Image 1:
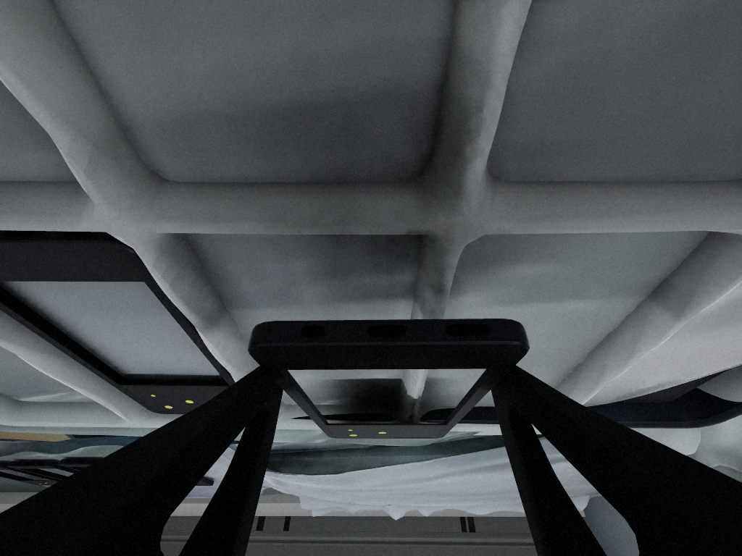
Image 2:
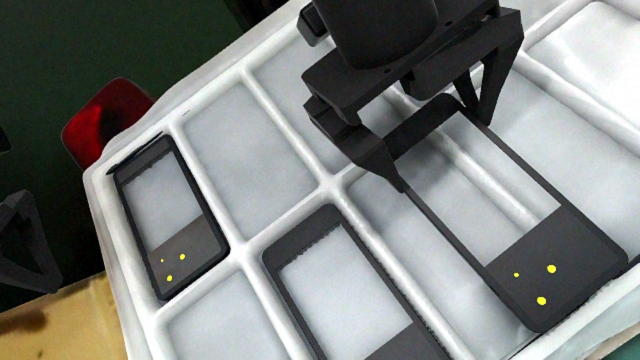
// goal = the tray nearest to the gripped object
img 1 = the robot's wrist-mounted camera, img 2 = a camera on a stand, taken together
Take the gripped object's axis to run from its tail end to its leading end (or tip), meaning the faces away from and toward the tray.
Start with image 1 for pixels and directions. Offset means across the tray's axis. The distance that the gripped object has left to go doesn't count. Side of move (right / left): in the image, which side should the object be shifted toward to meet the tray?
Left

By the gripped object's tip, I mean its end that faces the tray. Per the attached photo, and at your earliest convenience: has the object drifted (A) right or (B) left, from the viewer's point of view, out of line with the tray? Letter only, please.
A

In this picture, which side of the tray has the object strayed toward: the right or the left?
It has strayed toward the right.

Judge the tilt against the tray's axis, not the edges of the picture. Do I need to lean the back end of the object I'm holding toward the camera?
Yes.

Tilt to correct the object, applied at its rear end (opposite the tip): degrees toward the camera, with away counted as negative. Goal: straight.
7°

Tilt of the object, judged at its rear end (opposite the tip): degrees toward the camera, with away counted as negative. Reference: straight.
-7°
